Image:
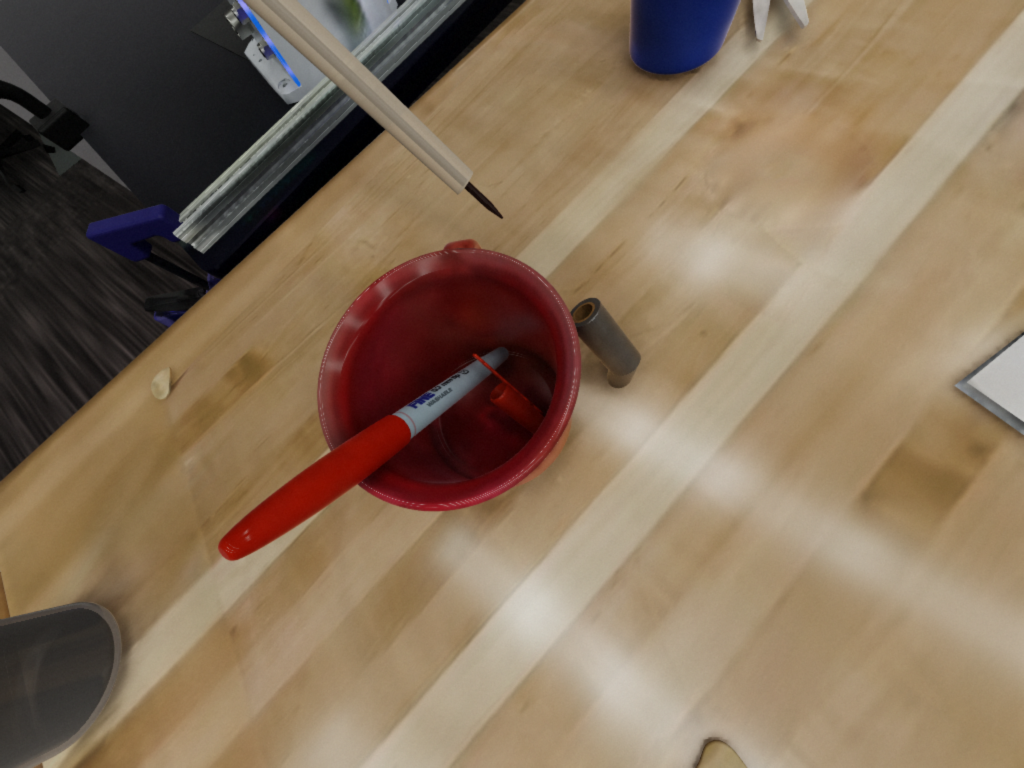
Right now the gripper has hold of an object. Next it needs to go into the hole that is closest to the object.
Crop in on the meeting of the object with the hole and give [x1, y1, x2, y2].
[430, 120, 700, 390]
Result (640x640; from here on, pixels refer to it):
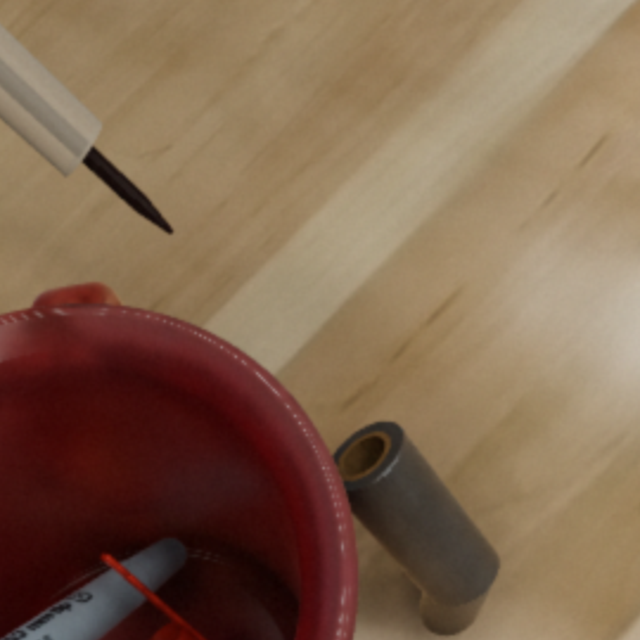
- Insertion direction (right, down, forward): [0.65, 0.52, 0.55]
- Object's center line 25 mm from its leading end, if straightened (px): (42, 76)

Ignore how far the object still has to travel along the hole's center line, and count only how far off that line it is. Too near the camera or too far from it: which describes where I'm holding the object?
Too far from it.

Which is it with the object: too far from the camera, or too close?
Too far from the camera, 1.9 mm.

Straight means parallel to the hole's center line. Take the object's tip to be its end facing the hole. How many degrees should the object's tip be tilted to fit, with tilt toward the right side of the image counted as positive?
-7°

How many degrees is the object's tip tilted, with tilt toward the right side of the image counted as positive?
7°
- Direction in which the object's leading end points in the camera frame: [0.73, 0.43, 0.53]
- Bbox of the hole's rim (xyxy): [341, 436, 385, 475]
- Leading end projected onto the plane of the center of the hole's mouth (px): (356, 453)
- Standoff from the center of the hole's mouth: 50.1 mm

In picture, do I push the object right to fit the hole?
Yes

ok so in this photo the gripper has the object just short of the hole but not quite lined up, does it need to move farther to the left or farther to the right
farther to the right
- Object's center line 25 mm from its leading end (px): (27, 97)
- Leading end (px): (172, 232)
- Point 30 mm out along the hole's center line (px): (261, 333)
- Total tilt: 7 degrees
